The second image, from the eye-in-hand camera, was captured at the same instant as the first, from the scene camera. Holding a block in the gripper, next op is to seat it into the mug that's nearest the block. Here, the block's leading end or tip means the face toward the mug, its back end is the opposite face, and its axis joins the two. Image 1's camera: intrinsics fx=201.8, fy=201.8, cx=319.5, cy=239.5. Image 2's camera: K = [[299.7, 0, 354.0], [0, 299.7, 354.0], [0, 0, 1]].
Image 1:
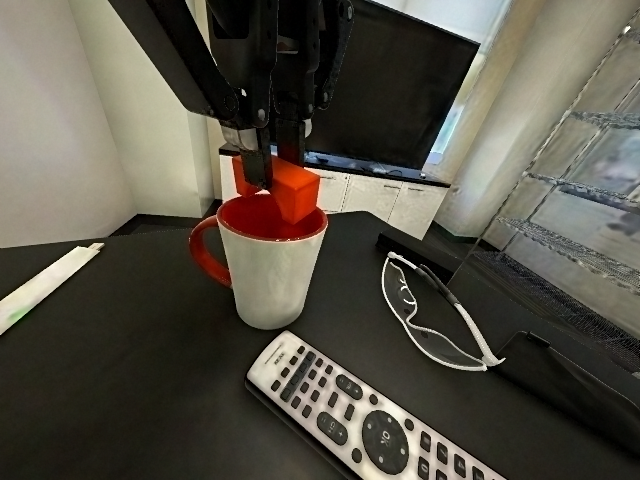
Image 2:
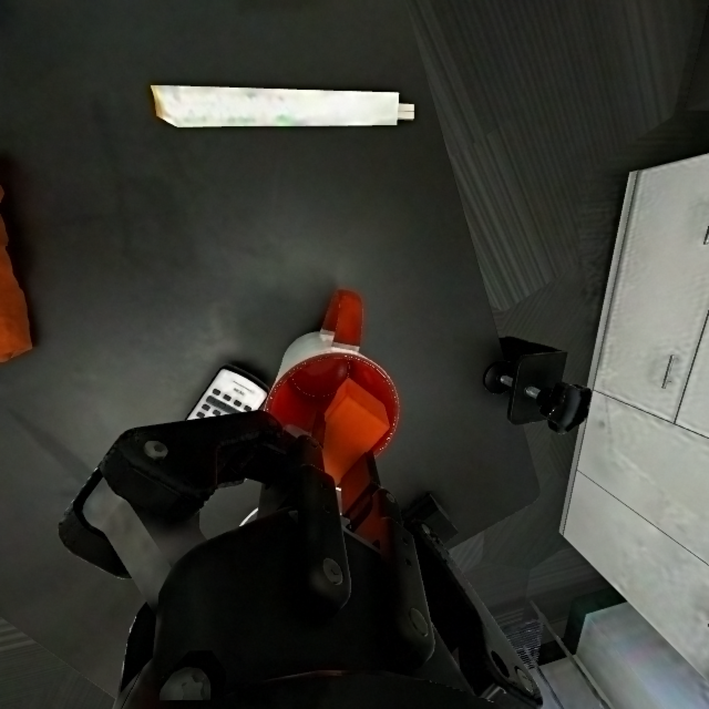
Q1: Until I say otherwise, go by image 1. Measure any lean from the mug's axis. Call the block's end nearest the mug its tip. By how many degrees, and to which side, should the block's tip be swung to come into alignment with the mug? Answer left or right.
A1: 3 degrees, left
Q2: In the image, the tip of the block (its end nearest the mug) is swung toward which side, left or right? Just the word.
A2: right
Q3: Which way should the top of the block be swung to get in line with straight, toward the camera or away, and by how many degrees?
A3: Away from the camera, 11°
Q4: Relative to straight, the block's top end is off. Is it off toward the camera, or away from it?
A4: toward
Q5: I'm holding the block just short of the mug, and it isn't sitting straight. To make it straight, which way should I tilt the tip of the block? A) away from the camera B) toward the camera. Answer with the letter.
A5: B
